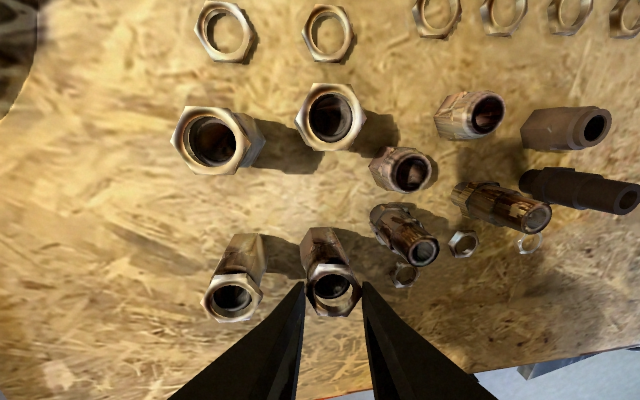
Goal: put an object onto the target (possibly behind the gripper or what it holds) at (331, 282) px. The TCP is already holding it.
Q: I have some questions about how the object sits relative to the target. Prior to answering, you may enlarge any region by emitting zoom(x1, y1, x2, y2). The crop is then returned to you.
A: zoom(290, 220, 390, 320)
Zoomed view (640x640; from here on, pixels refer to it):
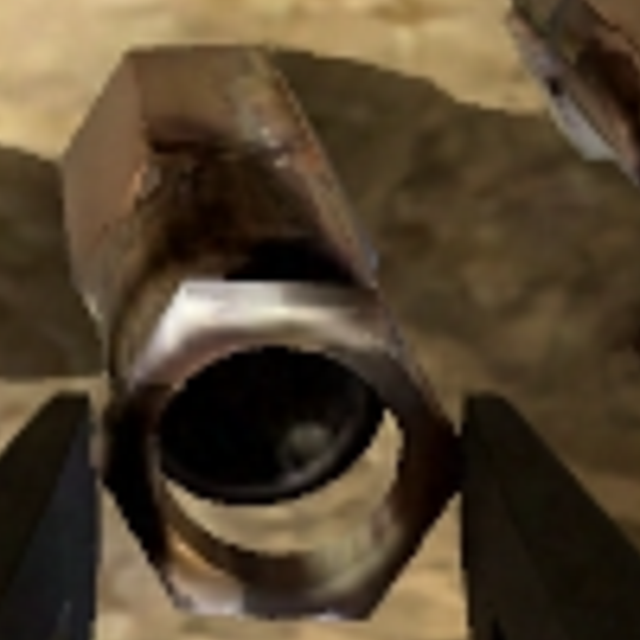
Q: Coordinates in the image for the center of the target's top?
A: (265, 402)
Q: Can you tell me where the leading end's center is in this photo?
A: (276, 438)
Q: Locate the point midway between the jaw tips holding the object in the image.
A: (277, 457)
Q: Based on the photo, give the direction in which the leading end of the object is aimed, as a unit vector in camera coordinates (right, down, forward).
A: [0.06, -0.12, 0.99]
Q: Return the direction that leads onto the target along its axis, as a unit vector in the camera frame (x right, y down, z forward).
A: [-0.14, -0.29, 0.95]
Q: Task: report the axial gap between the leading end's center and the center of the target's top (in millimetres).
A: 6.3 mm
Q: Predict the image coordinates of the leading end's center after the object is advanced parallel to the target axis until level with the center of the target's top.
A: (261, 386)
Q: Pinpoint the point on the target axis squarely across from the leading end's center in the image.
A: (281, 455)
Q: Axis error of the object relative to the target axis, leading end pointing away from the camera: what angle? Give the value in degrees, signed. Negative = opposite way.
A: 13
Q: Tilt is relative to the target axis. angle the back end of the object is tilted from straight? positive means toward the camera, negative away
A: +13°
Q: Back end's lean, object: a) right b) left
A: b
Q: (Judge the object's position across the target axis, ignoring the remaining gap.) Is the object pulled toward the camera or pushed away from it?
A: pulled
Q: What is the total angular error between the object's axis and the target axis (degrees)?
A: 15 deg
